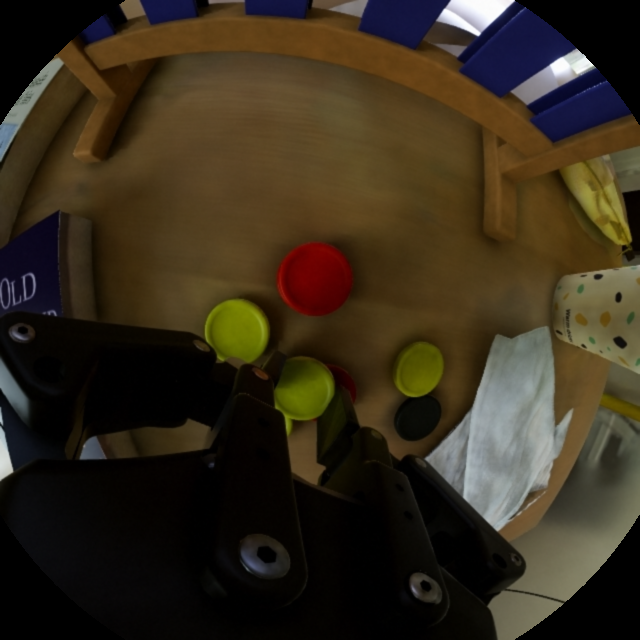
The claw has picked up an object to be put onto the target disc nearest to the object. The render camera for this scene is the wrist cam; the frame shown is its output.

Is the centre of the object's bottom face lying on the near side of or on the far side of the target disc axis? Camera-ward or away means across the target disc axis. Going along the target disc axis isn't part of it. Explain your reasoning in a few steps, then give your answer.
Leading end at [302, 387], target disc at [326, 396]
Gap along the axis ≈ 2.5 mm
Pushed straight on, it lands at [301, 385]
Its miss has a component of 18.5 px to the near side
Scale that way ≈ 1.8 px/mm
Offset = 18.5 / 1.8 = 10.3 mm
Answer: Near side
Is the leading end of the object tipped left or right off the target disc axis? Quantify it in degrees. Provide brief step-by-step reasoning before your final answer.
Leading end at [302, 387]
10 mm back along its center line: [301, 395]
If it were straight, that would be at [304, 395]
The difference has a component of 2.4 px left
At about 2.22 px/mm, that's 2.4 / 2.22 = 1.1 mm
Its rear end leans asin(1.1 / 10) = 6° that way, so its leading end points right
Answer: Right, 6°
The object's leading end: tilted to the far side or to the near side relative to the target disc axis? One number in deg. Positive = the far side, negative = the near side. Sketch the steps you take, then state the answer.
If it were straight, the object would be seen about 23° from end-on
It's seen about 22° from end-on
Its rear end leans 23 - 22 = 1° to the near side, so its leading end points to the far side
Answer: +1
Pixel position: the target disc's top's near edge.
[318, 368]
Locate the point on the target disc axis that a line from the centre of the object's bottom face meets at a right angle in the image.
[327, 398]
